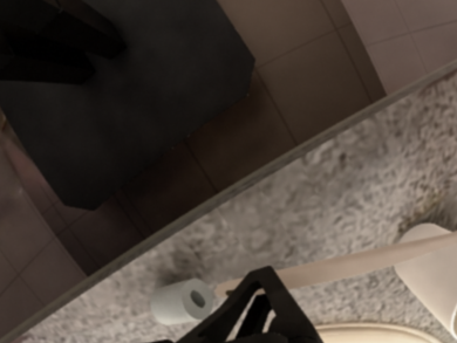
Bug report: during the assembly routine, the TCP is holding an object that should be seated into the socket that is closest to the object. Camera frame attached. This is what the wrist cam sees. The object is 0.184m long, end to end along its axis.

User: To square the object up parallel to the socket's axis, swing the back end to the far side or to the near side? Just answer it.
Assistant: Near side

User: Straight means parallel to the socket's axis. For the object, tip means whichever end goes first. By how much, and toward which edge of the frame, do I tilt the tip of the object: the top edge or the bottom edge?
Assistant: 3.6° toward the bottom edge

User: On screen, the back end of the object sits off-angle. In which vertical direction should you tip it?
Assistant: Up

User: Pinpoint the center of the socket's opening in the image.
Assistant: x=197, y=299

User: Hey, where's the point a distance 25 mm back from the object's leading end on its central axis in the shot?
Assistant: x=251, y=285

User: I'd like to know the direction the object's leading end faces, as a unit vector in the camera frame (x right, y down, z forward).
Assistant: [-0.92, 0.28, 0.28]

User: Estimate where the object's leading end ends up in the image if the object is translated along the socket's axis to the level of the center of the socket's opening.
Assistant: x=196, y=296

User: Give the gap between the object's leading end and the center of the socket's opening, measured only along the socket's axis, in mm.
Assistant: 19.1 mm

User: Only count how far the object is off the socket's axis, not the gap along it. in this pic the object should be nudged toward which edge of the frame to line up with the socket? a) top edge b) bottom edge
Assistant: b

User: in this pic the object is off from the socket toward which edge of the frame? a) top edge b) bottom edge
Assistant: a

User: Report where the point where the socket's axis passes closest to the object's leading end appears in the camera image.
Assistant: x=218, y=294

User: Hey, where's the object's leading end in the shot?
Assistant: x=216, y=292
